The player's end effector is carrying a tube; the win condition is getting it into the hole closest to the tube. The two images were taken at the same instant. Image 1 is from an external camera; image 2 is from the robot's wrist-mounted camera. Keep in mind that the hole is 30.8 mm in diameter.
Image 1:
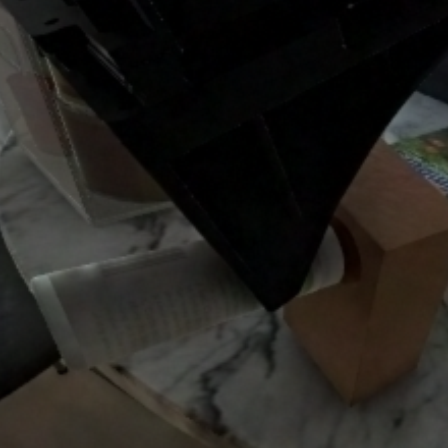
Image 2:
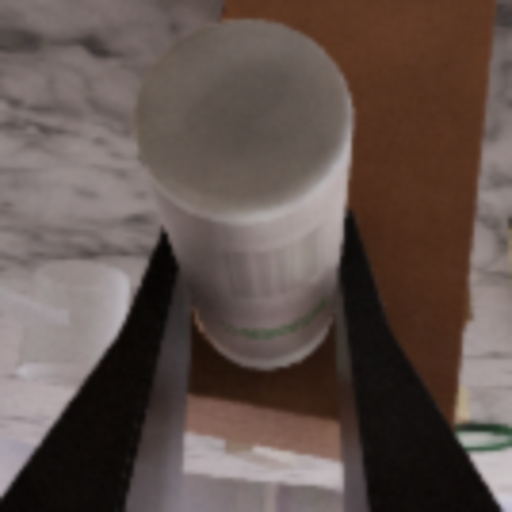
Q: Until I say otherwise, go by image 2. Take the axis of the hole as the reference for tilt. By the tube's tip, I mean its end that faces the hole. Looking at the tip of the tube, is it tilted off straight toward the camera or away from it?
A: Away

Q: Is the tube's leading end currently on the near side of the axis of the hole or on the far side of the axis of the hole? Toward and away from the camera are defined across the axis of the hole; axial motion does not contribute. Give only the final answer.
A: near side

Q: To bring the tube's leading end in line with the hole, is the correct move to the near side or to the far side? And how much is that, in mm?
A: far side, 3 mm
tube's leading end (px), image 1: (324, 249)
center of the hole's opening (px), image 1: (339, 251)
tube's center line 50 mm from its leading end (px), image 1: (181, 290)
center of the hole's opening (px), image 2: (266, 295)
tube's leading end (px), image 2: (266, 299)
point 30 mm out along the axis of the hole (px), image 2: (256, 242)
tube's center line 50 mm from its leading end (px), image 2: (254, 203)
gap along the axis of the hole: 6 mm
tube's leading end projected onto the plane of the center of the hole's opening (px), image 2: (268, 308)
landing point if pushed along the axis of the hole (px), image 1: (338, 245)
